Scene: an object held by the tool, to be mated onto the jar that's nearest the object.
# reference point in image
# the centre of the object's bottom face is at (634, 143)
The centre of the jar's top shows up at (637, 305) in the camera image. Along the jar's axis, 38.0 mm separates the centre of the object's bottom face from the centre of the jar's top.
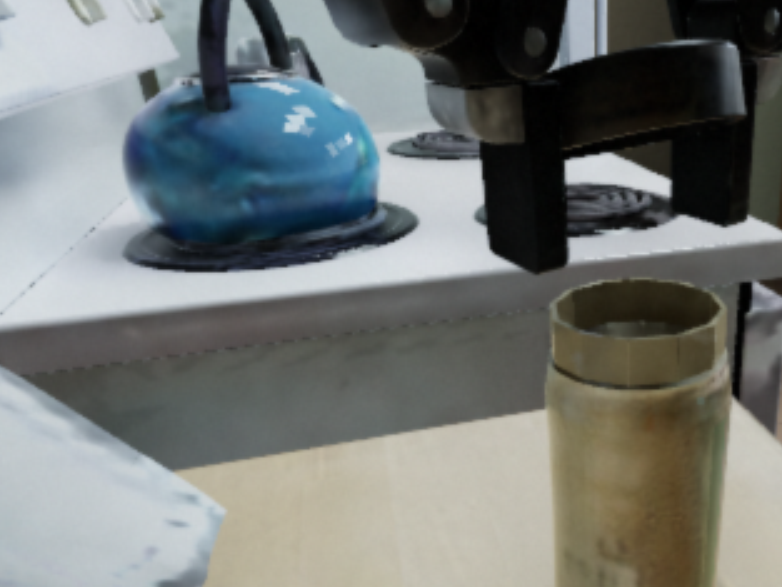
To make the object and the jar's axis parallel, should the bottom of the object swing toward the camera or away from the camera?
away

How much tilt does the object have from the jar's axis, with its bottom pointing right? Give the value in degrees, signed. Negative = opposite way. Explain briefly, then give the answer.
Bottom at (634, 143)
10 mm back along its center line: (627, 95)
If it were straight, that would be at (634, 94)
The difference has a component of 8.0 px left
At about 4.67 px/mm, that's 8.0 / 4.67 = 1.7 mm
Its rear end leans asin(1.7 / 10) = 10° that way, so its bottom points right
So: +10
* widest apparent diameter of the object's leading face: 225 px
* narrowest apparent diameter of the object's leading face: 10 px
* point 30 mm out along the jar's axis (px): (637, 179)
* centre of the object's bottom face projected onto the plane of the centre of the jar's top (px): (634, 307)
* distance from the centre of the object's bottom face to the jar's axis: 1.1 mm
